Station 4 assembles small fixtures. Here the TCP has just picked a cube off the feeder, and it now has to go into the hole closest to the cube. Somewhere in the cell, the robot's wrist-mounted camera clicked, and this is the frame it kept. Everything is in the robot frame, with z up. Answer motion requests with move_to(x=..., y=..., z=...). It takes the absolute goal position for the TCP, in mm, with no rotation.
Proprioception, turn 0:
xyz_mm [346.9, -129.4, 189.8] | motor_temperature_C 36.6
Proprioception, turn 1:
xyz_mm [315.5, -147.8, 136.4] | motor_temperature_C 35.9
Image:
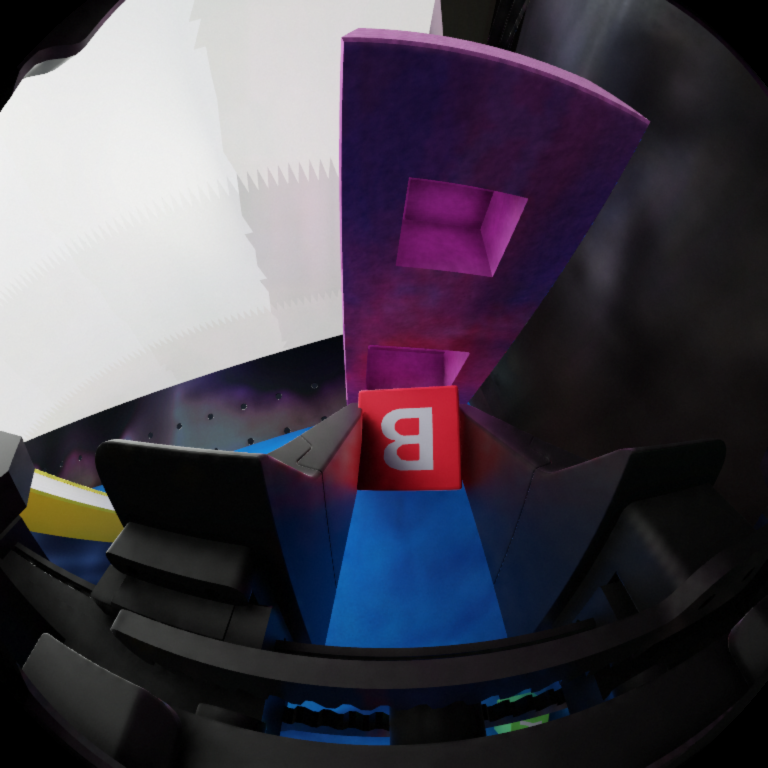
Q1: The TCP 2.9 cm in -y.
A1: move_to(x=315.5, y=-176.8, z=136.4)

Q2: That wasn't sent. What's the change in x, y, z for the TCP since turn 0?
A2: [-31.4, -18.4, -53.4]
